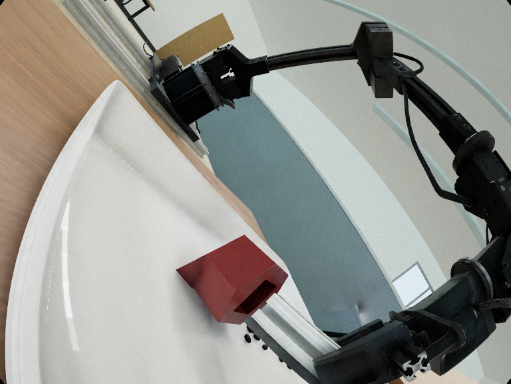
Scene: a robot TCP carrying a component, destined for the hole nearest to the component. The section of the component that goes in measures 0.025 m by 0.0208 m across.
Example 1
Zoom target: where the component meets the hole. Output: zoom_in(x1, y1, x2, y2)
zoom_in(200, 250, 330, 380)
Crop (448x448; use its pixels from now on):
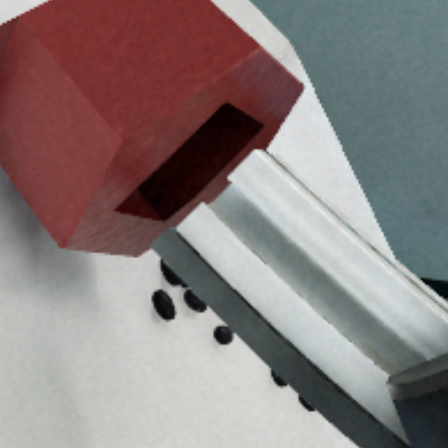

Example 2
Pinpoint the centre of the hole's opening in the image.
[194, 166]

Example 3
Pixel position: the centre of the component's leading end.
[216, 196]

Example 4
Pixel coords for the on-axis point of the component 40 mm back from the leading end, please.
[377, 346]

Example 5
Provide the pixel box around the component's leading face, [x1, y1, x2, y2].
[148, 145, 275, 245]

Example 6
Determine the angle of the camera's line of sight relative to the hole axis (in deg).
68°

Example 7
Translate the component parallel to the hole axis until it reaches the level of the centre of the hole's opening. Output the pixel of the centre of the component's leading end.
[187, 167]

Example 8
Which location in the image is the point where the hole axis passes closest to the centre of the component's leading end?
[222, 196]

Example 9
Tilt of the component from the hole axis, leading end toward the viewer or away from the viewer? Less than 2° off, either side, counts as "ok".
toward

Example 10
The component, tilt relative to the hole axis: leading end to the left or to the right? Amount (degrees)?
left, 1°

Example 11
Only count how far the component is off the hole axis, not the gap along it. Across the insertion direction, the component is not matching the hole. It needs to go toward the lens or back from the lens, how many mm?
Back from the lens, 2.2 mm.

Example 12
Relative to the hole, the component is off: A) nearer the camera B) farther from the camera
A
